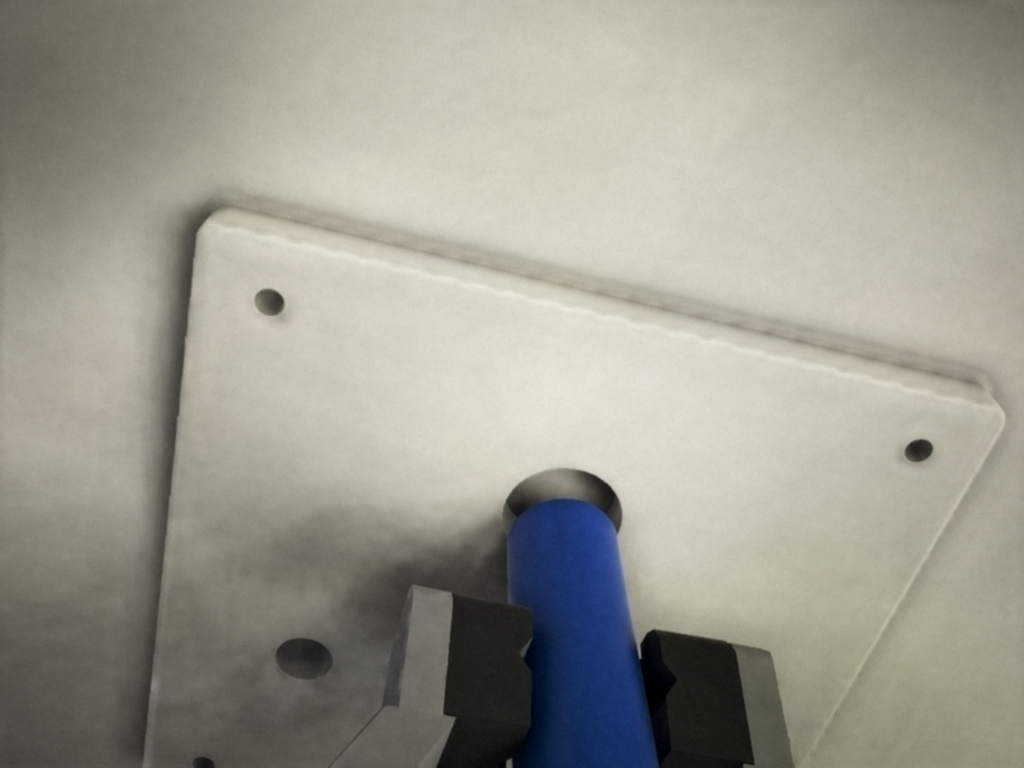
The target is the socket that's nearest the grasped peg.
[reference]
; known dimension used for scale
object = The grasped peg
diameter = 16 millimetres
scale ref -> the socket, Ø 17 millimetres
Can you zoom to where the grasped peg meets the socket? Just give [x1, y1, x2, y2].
[310, 248, 830, 768]
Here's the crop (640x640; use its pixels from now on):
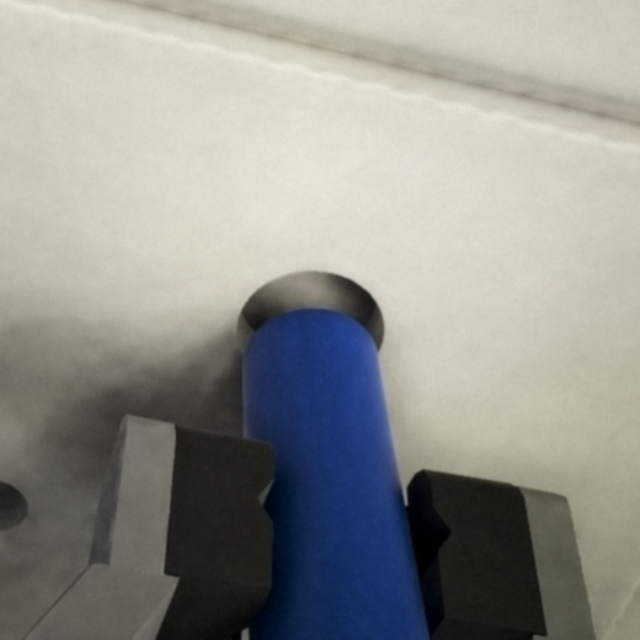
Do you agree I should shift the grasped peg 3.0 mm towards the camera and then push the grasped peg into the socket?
Yes. It's already straight, so go ahead.
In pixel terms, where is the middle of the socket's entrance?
[310, 332]
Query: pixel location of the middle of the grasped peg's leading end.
[309, 361]
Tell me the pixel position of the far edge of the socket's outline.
[313, 389]
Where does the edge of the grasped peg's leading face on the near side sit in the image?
[306, 305]
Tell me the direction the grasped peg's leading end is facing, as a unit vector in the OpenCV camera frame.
[-0.02, -0.49, 0.87]
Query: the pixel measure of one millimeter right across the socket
8.5
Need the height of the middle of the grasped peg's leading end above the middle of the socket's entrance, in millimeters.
1.6
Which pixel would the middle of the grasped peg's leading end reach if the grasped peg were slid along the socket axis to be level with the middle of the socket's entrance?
[309, 352]
